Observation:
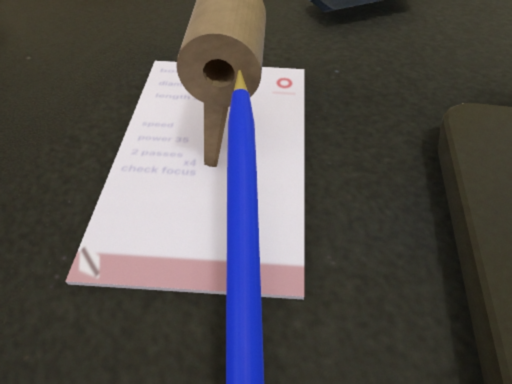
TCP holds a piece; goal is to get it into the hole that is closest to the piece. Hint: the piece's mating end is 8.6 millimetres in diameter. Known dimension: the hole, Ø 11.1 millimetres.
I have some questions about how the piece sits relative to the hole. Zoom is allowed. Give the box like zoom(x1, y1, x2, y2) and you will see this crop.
zoom(180, 10, 320, 150)
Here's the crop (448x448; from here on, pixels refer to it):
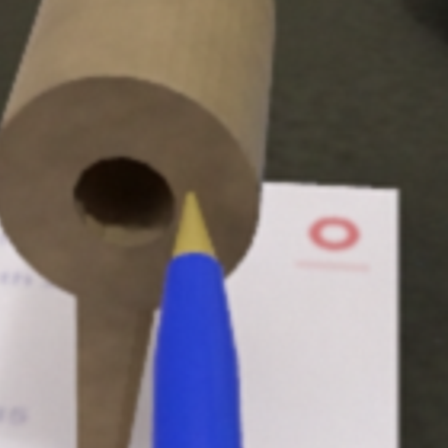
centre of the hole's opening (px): (124, 202)
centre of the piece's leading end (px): (190, 195)
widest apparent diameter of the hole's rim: 104 px
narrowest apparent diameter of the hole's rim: 86 px
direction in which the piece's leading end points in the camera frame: [-0.03, -0.90, 0.44]
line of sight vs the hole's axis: 35 degrees

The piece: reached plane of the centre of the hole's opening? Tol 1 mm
yes
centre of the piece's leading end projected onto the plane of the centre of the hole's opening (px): (191, 193)
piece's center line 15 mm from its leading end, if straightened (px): (178, 282)

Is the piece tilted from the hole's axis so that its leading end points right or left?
left

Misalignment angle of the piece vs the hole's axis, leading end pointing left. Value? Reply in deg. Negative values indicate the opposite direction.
7

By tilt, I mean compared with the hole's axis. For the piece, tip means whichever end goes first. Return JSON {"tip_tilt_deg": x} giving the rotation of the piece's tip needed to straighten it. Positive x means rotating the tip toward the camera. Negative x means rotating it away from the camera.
{"tip_tilt_deg": -12}

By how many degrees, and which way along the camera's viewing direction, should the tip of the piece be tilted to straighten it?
12° away from the camera

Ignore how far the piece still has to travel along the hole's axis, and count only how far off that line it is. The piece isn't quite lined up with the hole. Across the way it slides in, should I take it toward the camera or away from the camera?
away

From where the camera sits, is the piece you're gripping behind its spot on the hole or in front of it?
In front
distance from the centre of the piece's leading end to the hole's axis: 7.5 mm
